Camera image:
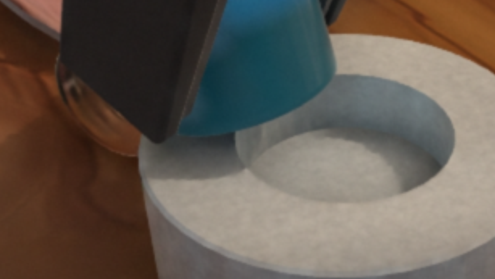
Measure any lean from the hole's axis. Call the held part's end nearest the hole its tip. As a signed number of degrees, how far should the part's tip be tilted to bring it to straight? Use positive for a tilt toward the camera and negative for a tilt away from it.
-10.2°

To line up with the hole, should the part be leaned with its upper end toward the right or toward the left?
Its upper end should be leaned toward the right.

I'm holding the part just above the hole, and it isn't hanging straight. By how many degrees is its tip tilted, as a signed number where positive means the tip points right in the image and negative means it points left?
14.2°

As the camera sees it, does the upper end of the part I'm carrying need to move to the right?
Yes

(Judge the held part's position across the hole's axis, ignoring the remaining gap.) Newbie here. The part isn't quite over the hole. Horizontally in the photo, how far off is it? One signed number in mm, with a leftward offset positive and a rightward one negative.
+16 mm

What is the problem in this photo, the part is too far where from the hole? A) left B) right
A

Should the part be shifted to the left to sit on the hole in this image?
No

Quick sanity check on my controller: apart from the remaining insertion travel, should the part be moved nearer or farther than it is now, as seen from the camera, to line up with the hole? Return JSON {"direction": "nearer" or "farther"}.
{"direction": "nearer"}

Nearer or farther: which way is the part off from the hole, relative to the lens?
Farther

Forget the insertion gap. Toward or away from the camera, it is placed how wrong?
Too far away from the camera
